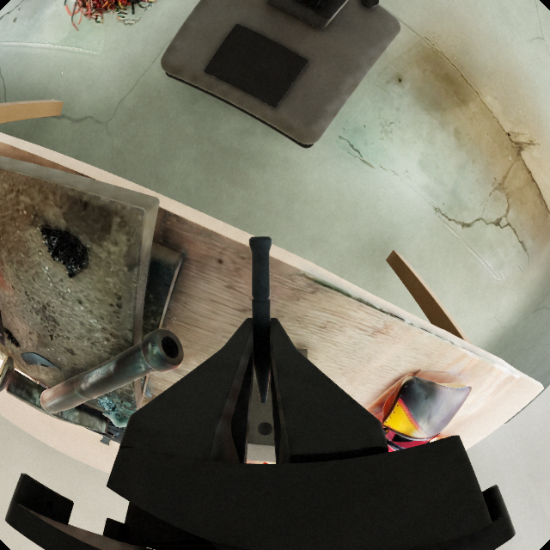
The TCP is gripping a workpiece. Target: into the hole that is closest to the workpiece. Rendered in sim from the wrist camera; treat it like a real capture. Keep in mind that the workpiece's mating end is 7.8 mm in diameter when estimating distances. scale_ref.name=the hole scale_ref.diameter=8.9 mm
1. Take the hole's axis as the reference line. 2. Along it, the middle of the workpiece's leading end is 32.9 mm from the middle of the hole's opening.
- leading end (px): (263, 401)
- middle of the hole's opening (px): (265, 428)
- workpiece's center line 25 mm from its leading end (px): (262, 357)
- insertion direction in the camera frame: [0.00, 0.85, 0.52]
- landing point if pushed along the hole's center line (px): (265, 428)
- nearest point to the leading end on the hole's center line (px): (263, 401)
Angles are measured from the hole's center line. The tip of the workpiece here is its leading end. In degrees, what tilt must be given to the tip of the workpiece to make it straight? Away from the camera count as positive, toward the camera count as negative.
+21°
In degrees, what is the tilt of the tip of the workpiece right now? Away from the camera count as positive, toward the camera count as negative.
-21°
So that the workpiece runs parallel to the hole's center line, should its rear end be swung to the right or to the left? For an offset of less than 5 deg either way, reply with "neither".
neither
